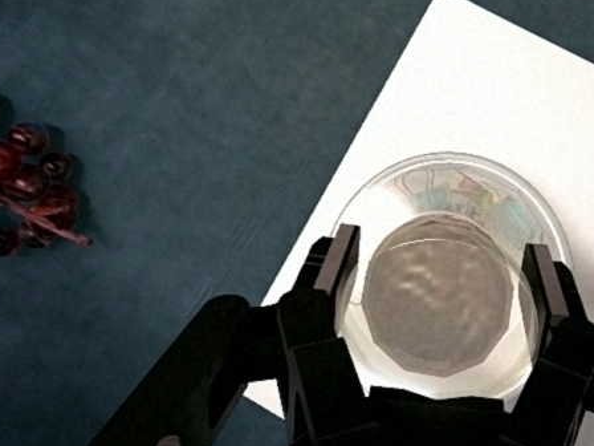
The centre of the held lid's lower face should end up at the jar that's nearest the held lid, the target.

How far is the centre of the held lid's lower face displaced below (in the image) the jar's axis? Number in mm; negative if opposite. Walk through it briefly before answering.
Leading end at (437, 315), jar at (437, 295)
Gap along the axis ≈ 23.1 mm
Pushed straight on, it lands at (437, 303)
Its miss has a component of 8.4 px toward the bottom of the picture
Scale that way ≈ 3.1 px/mm
Offset = 8.4 / 3.1 = 2.7 mm
So: 2.7

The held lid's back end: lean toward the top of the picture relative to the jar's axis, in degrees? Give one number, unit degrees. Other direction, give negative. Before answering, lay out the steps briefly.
Leading end at (437, 315)
10 mm back along its center line: (436, 335)
If it were straight, that would be at (437, 322)
The difference has a component of 14.5 px toward the bottom of the picture
At about 3.73 px/mm, that's 14.5 / 3.73 = 3.9 mm
Its back end leans asin(3.9 / 10) = 23° that way, so its leading end points toward the top of the picture
So: -23

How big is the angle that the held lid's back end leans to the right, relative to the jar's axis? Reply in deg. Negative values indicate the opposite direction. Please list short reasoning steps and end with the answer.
Leading end at (437, 315)
10 mm back along its center line: (436, 335)
If it were straight, that would be at (437, 322)
The difference has a component of 0.6 px to the left
At about 3.5 px/mm, that's 0.6 / 3.5 = 0.2 mm
Its back end leans asin(0.2 / 10) = 1° that way, so its leading end points to the right
So: -1

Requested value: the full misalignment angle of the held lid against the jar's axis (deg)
23 degrees
